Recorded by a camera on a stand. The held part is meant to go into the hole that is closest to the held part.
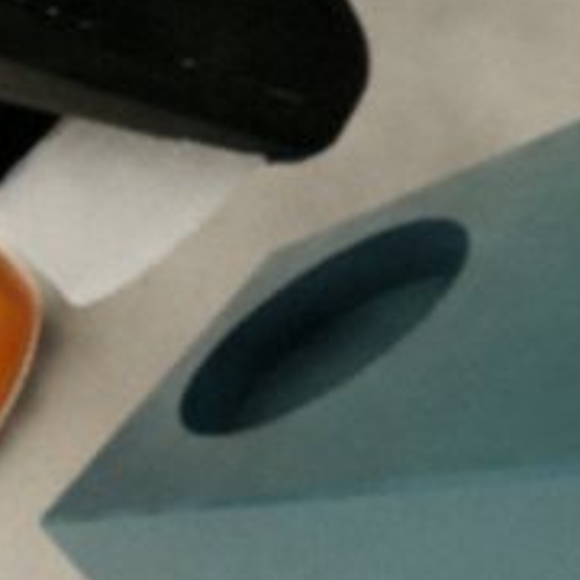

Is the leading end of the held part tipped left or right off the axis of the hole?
right

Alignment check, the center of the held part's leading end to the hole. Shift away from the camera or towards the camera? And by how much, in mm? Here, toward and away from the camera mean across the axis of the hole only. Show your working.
Leading end at (183, 192), hole at (314, 320)
Gap along the axis ≈ 19.0 mm
Pushed straight in, it lands at (294, 343)
Its miss has a component of 7.3 px towards the camera
Scale that way ≈ 3.23 px/mm
Offset = 7.3 / 3.23 = 2.3 mm
So: 2.3 mm away

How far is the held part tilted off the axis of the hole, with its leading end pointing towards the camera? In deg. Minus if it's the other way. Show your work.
If it were straight, the held part would be seen about 84° from end-on
It's seen about 79° from end-on
Its tail end leans 84 - 79 = 5° towards the camera, so its leading end points away from the camera
So: -5

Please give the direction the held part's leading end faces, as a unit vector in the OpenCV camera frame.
[0.67, 0.69, 0.26]

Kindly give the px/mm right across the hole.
9.7
